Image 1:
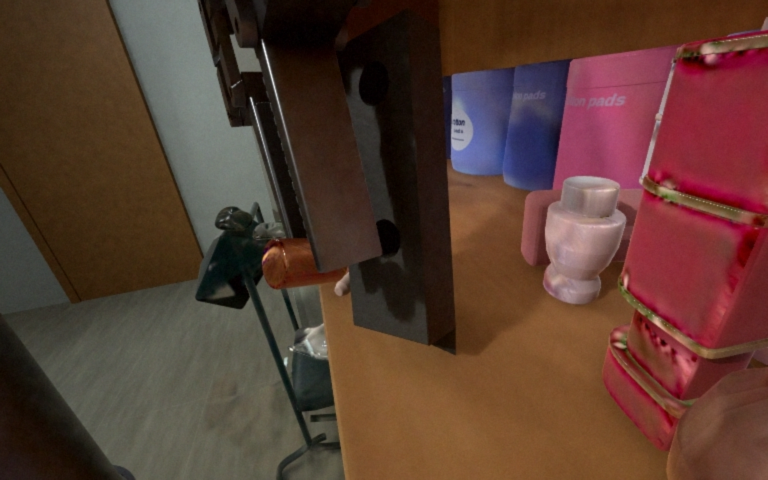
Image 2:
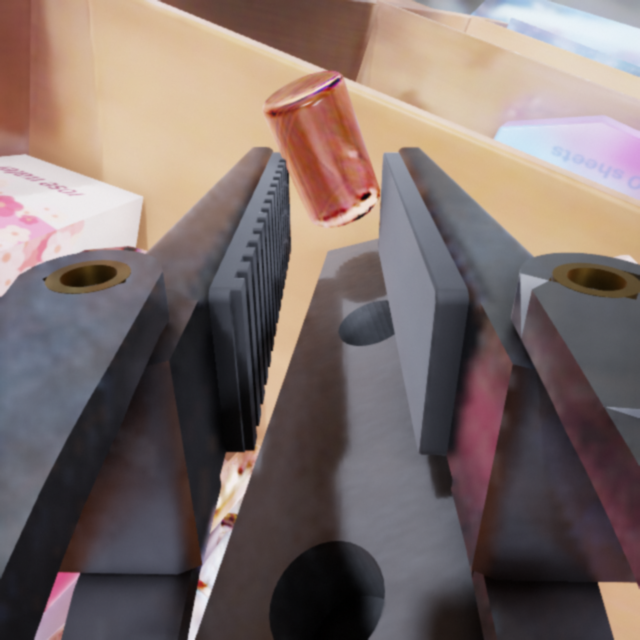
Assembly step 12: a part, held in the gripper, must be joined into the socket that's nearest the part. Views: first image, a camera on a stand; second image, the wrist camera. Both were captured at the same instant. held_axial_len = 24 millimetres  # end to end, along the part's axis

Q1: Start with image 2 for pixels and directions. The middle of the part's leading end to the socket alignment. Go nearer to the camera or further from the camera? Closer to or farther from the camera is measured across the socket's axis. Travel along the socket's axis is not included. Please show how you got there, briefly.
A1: Image 2: leading end at x=345, y=206, socket at x=372, y=322
Image 1: leading end at x=335, y=260, socket at x=385, y=239
Let g be the gap along the axis, d the offset away from image 2's camera, and s the offset to the right in image 2
s ≈ 3.0 mm
In image 2 it looks 23.8 mm out along the axis: 0.84 g + 0.54 d - 0.01 s = 23.8
In image 1 it looks 3.8 mm across the axis (down is positive): 0.99 d + 0.12 s = 3.8
Solving: g = 26.1 mm, d = 3.5 mm
So: Nearer
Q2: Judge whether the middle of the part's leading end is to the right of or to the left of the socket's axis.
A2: Right
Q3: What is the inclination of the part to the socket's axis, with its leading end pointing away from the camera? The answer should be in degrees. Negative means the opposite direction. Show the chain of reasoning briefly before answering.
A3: If it were straight, the part would be seen about 70° from end-on
It's seen about 62° from end-on
Its rear end leans 70 - 62 = 8° nearer to the camera, so its leading end points further from the camera
So: 8
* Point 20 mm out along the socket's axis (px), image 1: x=350, y=246
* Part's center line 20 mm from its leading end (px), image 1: x=285, y=263
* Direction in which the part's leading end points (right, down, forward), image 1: [0.67, 0.00, 0.74]
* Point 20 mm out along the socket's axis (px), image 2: x=343, y=244
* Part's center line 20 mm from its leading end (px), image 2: x=309, y=113
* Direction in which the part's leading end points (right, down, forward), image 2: [0.35, 0.71, 0.61]
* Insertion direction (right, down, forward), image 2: [0.35, 0.79, 0.50]
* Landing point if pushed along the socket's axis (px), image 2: x=382, y=309
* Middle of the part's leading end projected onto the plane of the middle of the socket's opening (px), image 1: x=382, y=248
